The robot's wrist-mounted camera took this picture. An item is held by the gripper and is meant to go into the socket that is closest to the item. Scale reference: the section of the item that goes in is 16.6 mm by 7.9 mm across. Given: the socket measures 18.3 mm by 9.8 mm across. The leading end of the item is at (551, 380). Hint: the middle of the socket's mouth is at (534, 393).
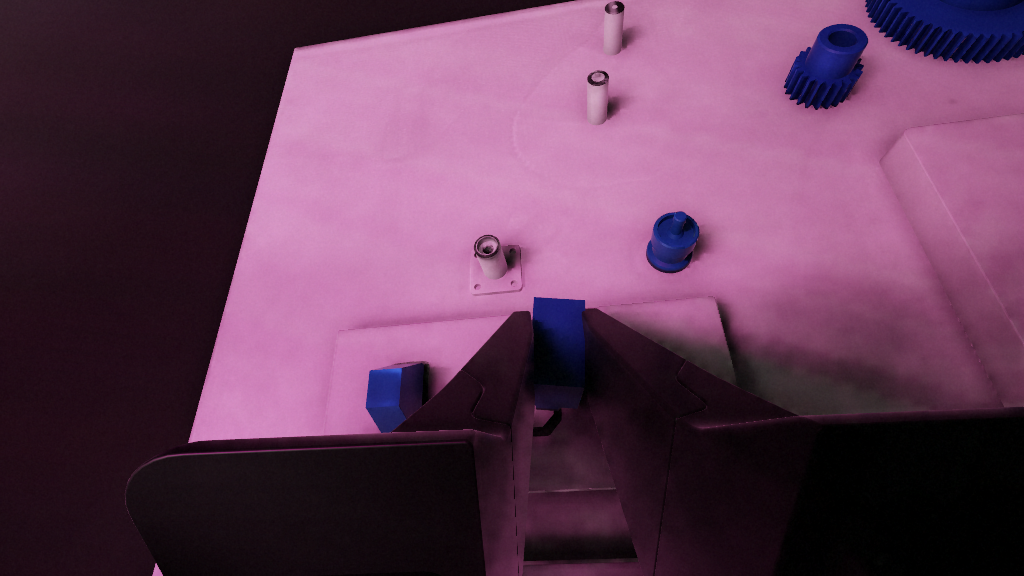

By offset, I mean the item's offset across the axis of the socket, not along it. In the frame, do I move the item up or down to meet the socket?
down

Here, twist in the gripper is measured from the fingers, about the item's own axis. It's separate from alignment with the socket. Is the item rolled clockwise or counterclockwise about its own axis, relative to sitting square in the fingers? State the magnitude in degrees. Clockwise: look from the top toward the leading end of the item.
6.9° clockwise

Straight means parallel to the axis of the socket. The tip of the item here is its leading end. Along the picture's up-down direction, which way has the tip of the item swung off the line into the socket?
Downward

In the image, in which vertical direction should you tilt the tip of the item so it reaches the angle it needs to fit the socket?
Up

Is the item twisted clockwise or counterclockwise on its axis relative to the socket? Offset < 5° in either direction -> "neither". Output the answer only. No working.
clockwise

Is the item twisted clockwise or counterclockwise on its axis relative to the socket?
clockwise

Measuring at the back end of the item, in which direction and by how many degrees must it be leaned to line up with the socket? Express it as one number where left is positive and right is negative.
+7.0°

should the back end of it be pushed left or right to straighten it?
left
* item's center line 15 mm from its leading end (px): (555, 359)
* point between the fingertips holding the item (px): (551, 330)
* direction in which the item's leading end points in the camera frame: [0.02, 0.51, 0.86]
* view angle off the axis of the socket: 14.2°
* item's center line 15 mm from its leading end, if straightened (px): (547, 364)
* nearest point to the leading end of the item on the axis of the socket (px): (533, 390)
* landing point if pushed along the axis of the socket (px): (552, 383)
